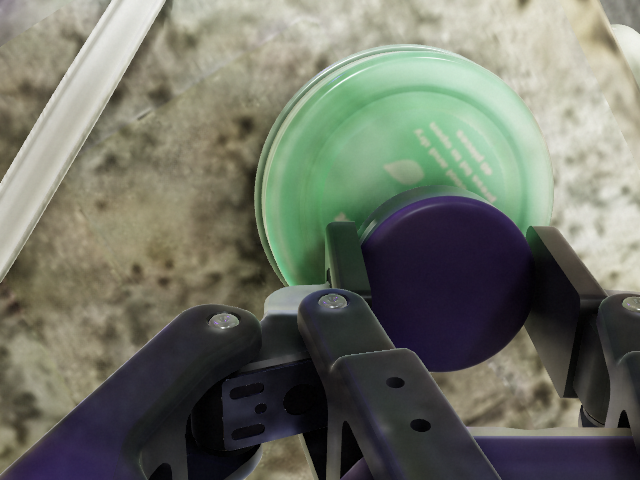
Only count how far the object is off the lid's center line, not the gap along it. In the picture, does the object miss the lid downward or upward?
It misses downward in the picture.
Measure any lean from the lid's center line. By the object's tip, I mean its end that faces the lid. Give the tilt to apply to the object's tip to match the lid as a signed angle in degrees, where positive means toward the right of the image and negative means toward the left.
-6°
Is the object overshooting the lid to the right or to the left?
right
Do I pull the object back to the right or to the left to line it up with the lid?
left
